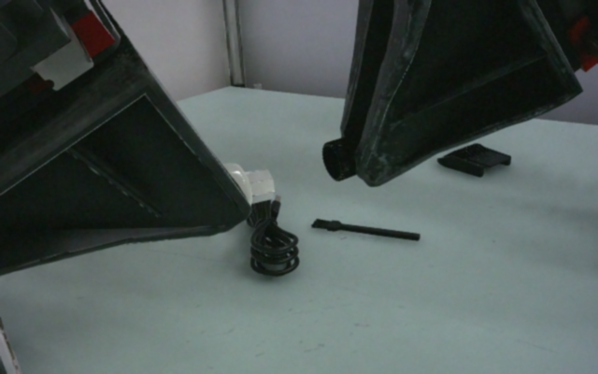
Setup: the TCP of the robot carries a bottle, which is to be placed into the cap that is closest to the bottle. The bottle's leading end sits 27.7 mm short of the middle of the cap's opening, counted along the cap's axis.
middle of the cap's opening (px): (331, 162)
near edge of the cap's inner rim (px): (338, 160)
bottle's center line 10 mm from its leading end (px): (242, 189)
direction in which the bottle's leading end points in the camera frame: [0.86, -0.19, 0.47]
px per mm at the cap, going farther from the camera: 1.1
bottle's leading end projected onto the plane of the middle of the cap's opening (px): (331, 161)
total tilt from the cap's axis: 10°
